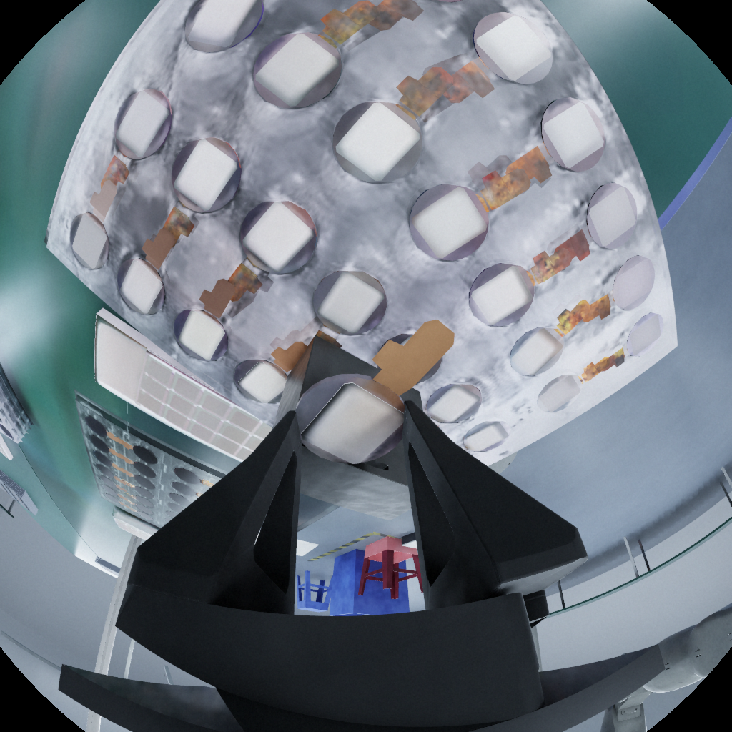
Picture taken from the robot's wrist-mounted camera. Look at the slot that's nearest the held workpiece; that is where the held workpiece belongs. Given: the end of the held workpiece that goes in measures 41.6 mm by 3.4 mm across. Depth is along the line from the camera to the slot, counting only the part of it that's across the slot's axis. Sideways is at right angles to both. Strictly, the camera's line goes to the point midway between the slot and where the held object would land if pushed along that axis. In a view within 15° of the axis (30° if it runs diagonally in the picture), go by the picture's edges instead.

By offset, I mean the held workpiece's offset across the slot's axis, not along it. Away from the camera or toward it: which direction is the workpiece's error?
Toward the camera.
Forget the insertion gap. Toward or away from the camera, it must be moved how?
Away from the camera
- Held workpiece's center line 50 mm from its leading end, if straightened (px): (400, 378)
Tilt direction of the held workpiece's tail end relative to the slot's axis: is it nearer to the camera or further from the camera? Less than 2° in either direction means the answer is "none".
Further
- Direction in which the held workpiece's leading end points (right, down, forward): [-0.58, 0.70, 0.41]
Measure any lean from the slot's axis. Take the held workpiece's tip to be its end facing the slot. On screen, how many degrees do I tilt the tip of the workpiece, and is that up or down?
3°, up
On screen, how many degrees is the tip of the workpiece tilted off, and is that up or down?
3°, down
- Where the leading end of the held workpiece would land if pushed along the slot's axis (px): (314, 462)
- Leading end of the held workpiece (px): (321, 455)
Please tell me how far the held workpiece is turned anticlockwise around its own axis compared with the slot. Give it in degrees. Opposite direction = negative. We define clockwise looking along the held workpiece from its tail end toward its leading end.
-2
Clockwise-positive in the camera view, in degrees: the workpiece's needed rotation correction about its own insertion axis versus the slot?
-2°
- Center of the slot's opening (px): (351, 454)
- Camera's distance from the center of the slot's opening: 14.8 cm
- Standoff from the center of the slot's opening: 6.7 mm
